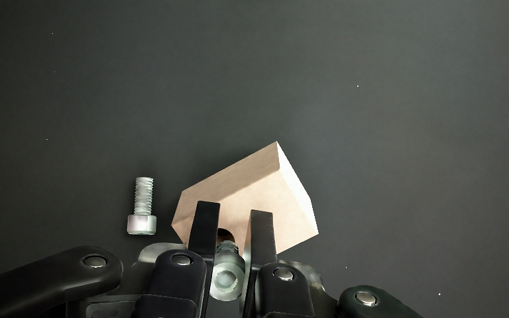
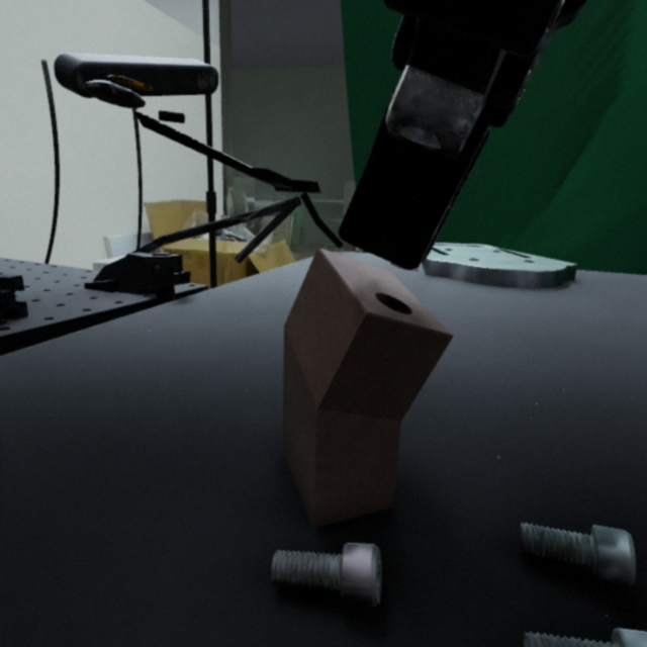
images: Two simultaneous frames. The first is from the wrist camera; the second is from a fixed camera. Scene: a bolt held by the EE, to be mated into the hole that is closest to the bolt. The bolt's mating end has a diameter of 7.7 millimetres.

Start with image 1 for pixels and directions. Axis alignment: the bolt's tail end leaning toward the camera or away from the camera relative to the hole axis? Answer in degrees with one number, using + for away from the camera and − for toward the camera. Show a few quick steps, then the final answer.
Leading end at [227, 251]
20 mm back along its center line: [226, 274]
If it were straight, that would be at [223, 286]
The difference has a component of 10.9 px toward the camera
At about 2.99 px/mm, that's 10.9 / 2.99 = 3.6 mm
Its tail end leans asin(3.6 / 20) = 10° that way, so its leading end points away from the camera
Answer: -10
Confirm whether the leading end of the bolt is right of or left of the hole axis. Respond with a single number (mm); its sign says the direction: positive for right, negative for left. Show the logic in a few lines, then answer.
Leading end at [227, 251], hole at [219, 242]
Gap along the axis ≈ 9.5 mm
Pushed straight in, it lands at [228, 237]
Its miss has a component of 8.8 px right
Scale that way ≈ 2.92 px/mm
Offset = 8.8 / 2.92 = 3.0 mm
Answer: +3.0
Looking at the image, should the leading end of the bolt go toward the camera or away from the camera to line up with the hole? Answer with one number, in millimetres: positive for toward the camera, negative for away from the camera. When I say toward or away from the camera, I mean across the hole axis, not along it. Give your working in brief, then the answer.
Image 1: leading end at [227, 251], hole at [219, 242]
Image 2: leading end at [404, 266], hole at [393, 303]
Let g be the gap along the axis, d the offset away from image 1's camera, and s the offset to the right in image 1
s ≈ 3.0 mm
In image 1 it looks 2.7 mm out along the axis: 0.48 g + 0.88 d - 0.01 s = 2.7
In image 2 it looks 9.9 mm out along the axis: 0.96 g + 0.28 s = 9.9
Solving: g = 9.4 mm, d = -2.0 mm
Answer: -2.0
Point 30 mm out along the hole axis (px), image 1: [212, 292]
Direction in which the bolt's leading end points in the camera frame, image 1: [-0.04, -0.16, 0.99]
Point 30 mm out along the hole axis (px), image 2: [450, 197]
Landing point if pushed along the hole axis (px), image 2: [388, 297]
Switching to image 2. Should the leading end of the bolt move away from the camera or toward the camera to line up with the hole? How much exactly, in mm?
Toward, 3.1 mm
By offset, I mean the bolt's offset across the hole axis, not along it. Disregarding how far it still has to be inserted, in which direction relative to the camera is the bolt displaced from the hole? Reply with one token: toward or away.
away
